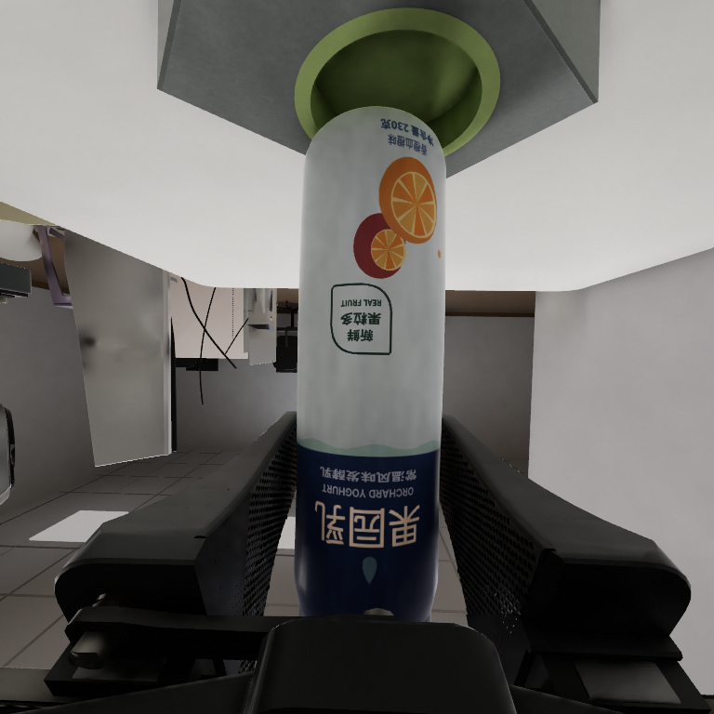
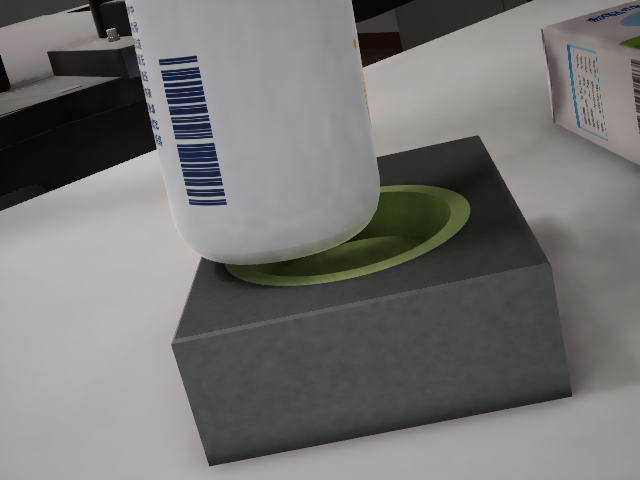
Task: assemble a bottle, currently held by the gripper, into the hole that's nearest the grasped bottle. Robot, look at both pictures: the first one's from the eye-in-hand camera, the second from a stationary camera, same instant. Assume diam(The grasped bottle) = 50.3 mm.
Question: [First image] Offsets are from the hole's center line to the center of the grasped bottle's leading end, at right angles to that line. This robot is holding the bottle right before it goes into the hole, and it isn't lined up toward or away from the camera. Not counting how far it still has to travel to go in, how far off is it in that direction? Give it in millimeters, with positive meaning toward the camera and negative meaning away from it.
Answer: -14.2 mm

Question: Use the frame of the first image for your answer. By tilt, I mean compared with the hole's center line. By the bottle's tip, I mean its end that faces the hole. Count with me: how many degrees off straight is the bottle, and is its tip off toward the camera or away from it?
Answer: 5 degrees, away from the camera.

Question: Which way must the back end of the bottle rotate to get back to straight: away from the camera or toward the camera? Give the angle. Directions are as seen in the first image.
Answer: Away from the camera, 5°

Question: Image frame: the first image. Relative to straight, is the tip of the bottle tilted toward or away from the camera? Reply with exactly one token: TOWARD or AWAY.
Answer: AWAY

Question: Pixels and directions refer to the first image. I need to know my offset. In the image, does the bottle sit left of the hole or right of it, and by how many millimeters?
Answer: Left of it, 6.3 mm
